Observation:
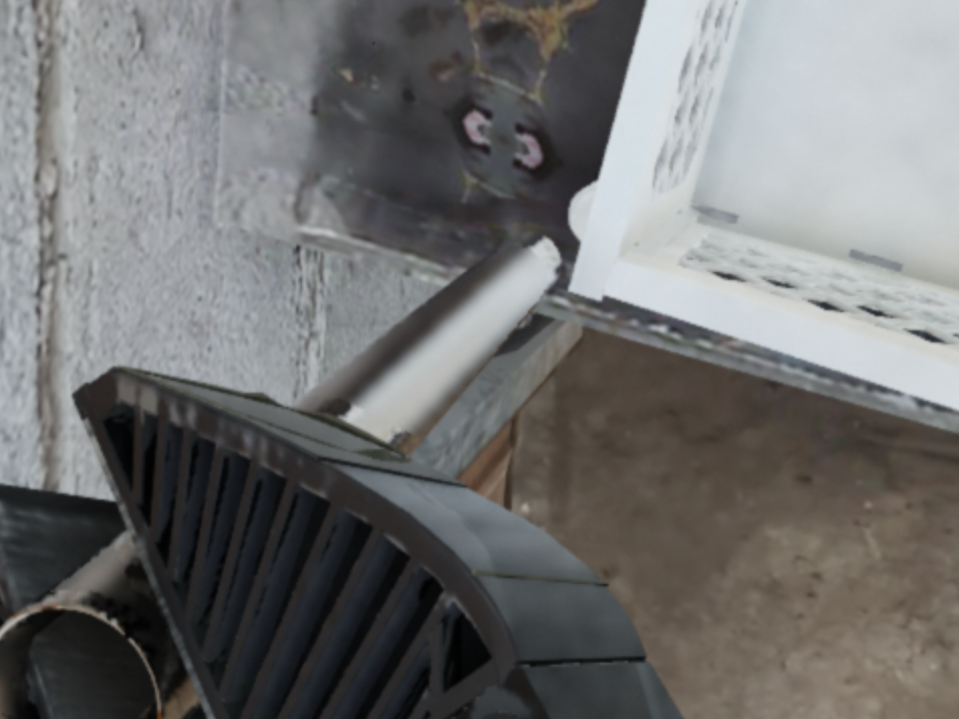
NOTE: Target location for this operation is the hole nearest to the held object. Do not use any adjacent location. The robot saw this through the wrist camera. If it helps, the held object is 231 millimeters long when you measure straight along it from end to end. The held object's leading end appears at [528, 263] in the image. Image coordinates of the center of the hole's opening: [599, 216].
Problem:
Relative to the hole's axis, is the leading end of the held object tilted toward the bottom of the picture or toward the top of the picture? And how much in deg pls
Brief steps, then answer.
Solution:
Leading end at [528, 263]
50 mm back along its center line: [491, 299]
If it were straight, that would be at [470, 303]
The difference has a component of 4.9 px toward the top of the picture
At about 4.8 px/mm, that's 4.9 / 4.8 = 1.0 mm
Its back end leans asin(1.0 / 50) = 1° that way, so its leading end points toward the bottom of the picture
So: 1 deg down

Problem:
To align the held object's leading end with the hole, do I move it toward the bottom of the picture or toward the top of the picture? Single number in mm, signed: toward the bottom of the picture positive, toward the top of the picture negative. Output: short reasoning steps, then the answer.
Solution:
Leading end at [528, 263], hole at [599, 216]
Gap along the axis ≈ 102.1 mm
Pushed straight in, it lands at [608, 210]
Its miss has a component of 6.5 px toward the top of the picture
Scale that way ≈ 3.19 px/mm
Offset = 6.5 / 3.19 = 2.0 mm
So: +2.0

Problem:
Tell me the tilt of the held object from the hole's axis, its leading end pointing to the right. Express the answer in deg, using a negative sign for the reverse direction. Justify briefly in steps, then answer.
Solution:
Leading end at [528, 263]
50 mm back along its center line: [491, 299]
If it were straight, that would be at [470, 303]
The difference has a component of 21.4 px to the right
At about 4.69 px/mm, that's 21.4 / 4.69 = 4.6 mm
Its back end leans asin(4.6 / 50) = 5° that way, so its leading end points to the left
So: -5

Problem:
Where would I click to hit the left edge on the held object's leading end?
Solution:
[496, 262]

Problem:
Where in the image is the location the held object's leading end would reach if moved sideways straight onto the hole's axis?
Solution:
[518, 271]

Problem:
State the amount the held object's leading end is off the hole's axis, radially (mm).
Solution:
3.3
